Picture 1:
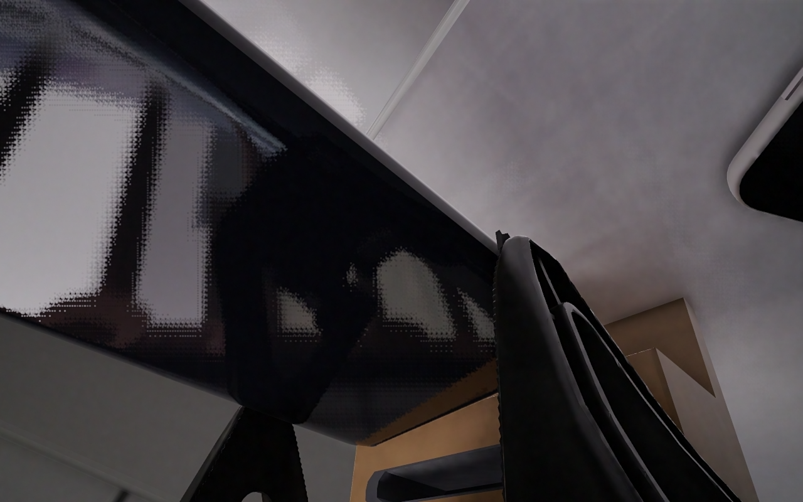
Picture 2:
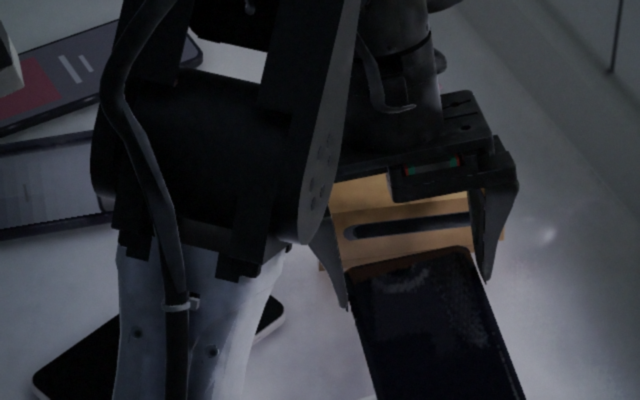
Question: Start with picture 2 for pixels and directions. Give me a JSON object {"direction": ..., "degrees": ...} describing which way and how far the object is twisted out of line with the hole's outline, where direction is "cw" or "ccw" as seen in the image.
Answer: {"direction": "ccw", "degrees": 6}
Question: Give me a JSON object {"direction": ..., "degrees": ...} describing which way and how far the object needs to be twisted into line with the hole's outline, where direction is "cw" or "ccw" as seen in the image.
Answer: {"direction": "cw", "degrees": 6}
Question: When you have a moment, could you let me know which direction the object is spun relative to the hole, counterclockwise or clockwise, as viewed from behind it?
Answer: Counterclockwise
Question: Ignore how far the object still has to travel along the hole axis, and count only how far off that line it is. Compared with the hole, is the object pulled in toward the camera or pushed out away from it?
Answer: Pushed out
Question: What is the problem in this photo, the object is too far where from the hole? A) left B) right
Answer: A
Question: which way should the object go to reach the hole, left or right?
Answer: right
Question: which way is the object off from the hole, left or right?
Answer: left
